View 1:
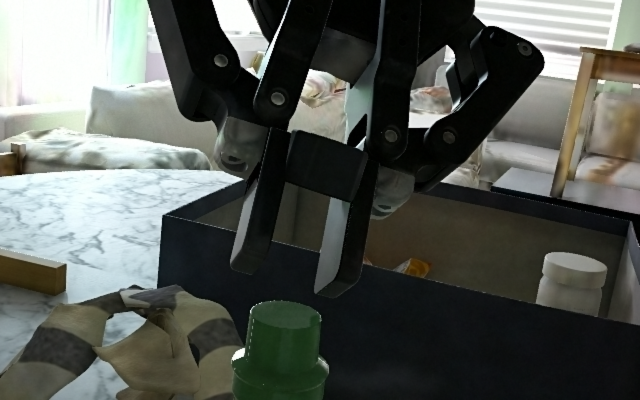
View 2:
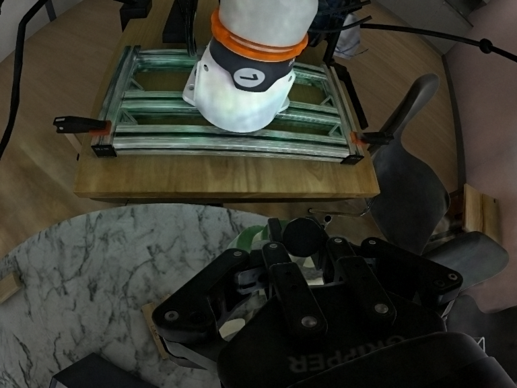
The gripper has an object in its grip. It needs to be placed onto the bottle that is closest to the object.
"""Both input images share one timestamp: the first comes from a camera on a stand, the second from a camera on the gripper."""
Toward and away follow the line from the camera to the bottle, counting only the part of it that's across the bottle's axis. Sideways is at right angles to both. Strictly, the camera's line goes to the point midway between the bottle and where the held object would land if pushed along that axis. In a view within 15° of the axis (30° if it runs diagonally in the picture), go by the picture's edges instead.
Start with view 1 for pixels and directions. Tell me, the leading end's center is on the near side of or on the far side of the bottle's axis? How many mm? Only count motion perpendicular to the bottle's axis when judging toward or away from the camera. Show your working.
View 1: leading end at [314, 191], bottle at [285, 314]
View 2: leading end at [298, 237], bottle at [285, 233]
Let g be the gap along the axis, d the offset away from view 1's camera, and s the offset to the right in view 1
s ≈ 4.1 mm
In view 1 it looks 35.0 mm out along the axis: 0.92 g + 0.38 d = 35.0
In view 2 it looks 6.0 mm across the axis (down is positive): 0.83 d - 0.56 s = 6.0
Solving: g = 33.9 mm, d = 10.0 mm
Final answer: Far side, 10.0 mm
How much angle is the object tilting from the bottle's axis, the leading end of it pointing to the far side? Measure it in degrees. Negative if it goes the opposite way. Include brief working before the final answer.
Leading end at [314, 191]
10 mm back along its center line: [326, 157]
If it were straight, that would be at [318, 156]
The difference has a component of 1.4 px to the far side
At about 0.67 px/mm, that's 1.4 / 0.67 = 2.1 mm
Its rear end leans asin(2.1 / 10) = 12° that way, so its leading end points to the near side
Final answer: -12
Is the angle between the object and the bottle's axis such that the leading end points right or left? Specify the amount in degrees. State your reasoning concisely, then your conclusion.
Leading end at [314, 191]
10 mm back along its center line: [326, 157]
If it were straight, that would be at [318, 156]
The difference has a component of 7.3 px right
At about 3.56 px/mm, that's 7.3 / 3.56 = 2.1 mm
Its rear end leans asin(2.1 / 10) = 12° that way, so its leading end points left
Final answer: Left, 12 degrees
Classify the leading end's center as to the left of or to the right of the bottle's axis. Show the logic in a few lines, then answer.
Leading end at [314, 191], bottle at [285, 314]
Gap along the axis ≈ 33.8 mm
Pushed straight on, it lands at [301, 302]
Its miss has a component of 14.4 px right
Scale that way ≈ 3.49 px/mm
Offset = 14.4 / 3.49 = 4.1 mm
Final answer: Right
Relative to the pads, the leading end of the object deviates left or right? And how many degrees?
Left, 1 degree
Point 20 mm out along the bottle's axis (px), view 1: [293, 246]
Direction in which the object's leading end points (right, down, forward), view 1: [-0.32, 0.95, 0.02]
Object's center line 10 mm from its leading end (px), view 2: [301, 238]
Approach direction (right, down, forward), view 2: [-0.25, 0.33, 0.91]
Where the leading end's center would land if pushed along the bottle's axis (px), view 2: [279, 245]
